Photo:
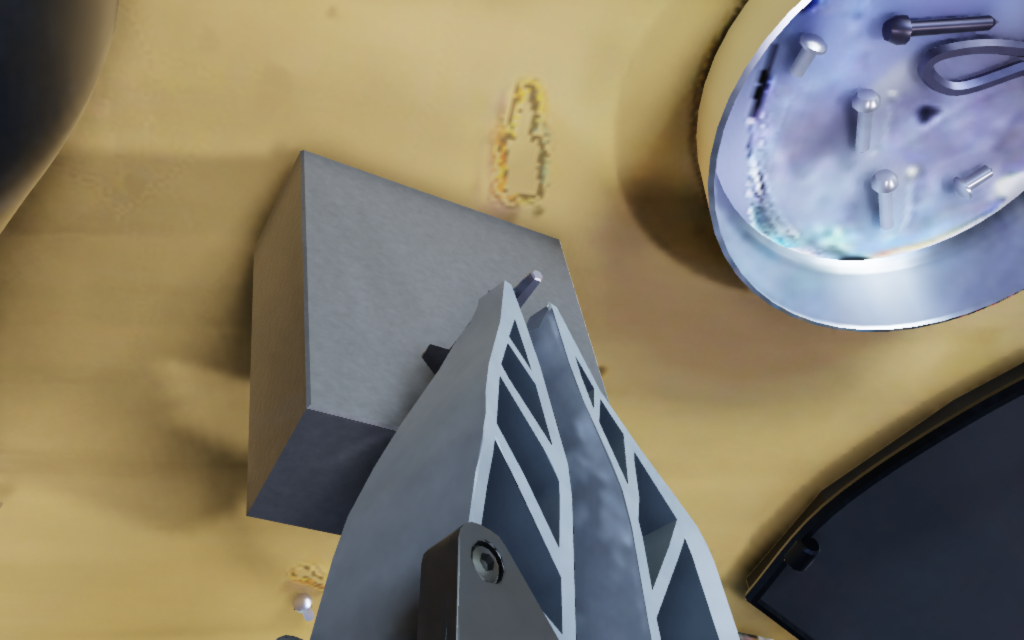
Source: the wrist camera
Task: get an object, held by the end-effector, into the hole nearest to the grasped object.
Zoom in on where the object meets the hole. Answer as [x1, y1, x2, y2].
[330, 210, 650, 530]
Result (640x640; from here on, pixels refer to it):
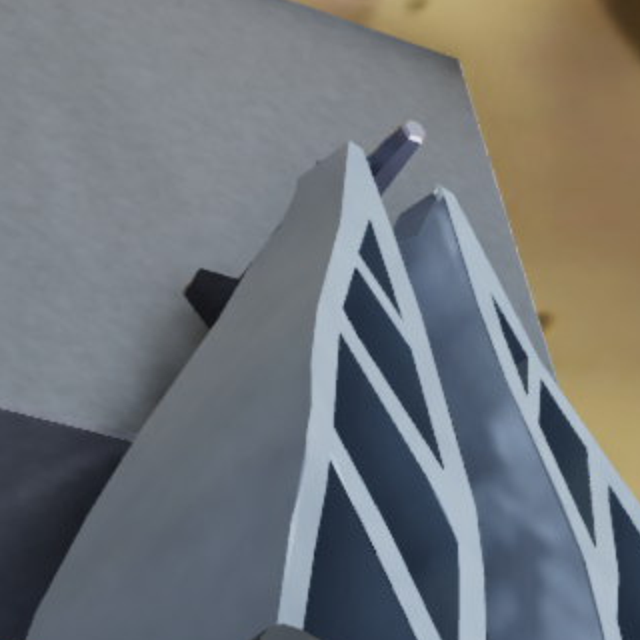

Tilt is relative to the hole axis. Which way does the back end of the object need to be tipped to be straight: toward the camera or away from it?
The back end needs to be tipped away from the camera.

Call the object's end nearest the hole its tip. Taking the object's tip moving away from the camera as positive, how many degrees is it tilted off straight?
9.0°

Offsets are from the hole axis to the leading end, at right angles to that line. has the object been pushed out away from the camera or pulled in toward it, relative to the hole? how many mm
pulled in toward the camera, 3.0 mm

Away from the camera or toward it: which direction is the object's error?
Toward the camera.

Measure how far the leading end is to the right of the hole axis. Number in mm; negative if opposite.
2.6

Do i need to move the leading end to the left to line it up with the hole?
Yes

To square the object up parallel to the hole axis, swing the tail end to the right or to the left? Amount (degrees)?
Left, 3.6°

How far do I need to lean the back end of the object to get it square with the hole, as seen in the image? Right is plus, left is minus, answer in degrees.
-3.6°
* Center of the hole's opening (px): (227, 304)
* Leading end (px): (256, 320)
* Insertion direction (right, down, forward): [-0.47, 0.71, 0.52]
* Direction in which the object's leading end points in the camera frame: [-0.47, 0.60, 0.65]
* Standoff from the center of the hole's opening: 2.4 mm
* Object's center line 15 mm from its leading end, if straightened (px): (345, 183)
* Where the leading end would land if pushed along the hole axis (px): (243, 341)
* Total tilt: 9.7°
